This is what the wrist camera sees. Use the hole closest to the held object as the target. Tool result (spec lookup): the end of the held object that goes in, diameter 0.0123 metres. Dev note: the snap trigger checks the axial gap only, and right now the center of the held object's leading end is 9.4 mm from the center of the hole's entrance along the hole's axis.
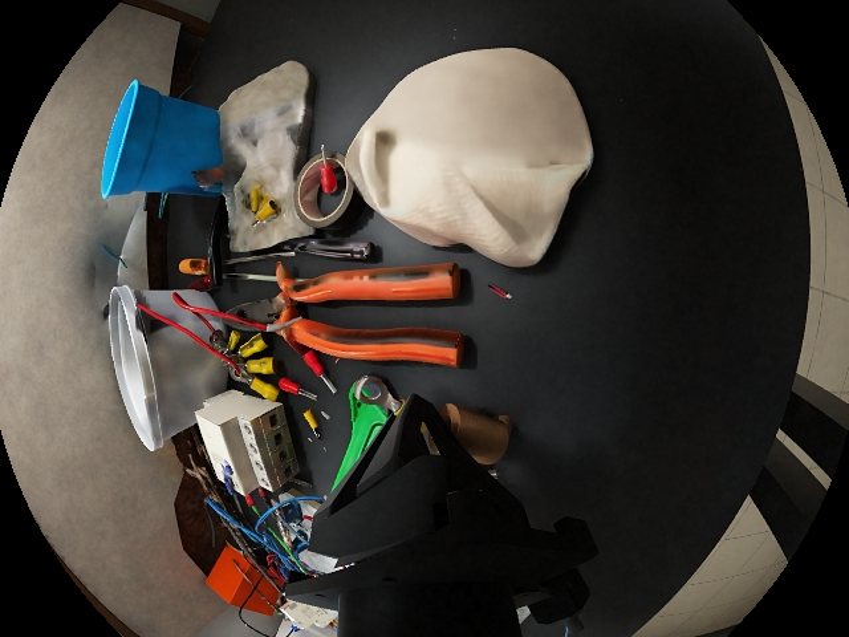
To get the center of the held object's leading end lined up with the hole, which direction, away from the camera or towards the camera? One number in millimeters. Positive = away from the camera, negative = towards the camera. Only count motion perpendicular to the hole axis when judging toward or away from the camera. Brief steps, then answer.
Leading end at (426, 422), hole at (442, 428)
Gap along the axis ≈ 9.4 mm
Pushed straight in, it lands at (440, 426)
Its miss has a component of 2.6 px away from the camera
Scale that way ≈ 0.96 px/mm
Offset = 2.6 / 0.96 = 2.7 mm
So: -2.7
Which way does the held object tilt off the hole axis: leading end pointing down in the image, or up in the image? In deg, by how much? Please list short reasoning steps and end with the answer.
Leading end at (426, 422)
30 mm back along its center line: (380, 396)
If it were straight, that would be at (376, 405)
The difference has a component of 9.4 px up in the image
At about 1.96 px/mm, that's 9.4 / 1.96 = 4.8 mm
Its rear end leans asin(4.8 / 30) = 9° that way, so its leading end points down in the image
So: down, 9°
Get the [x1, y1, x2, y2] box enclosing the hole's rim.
[434, 414, 451, 441]
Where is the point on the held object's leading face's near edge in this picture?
(432, 423)
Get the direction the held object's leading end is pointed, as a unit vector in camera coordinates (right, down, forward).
[0.76, 0.56, 0.32]
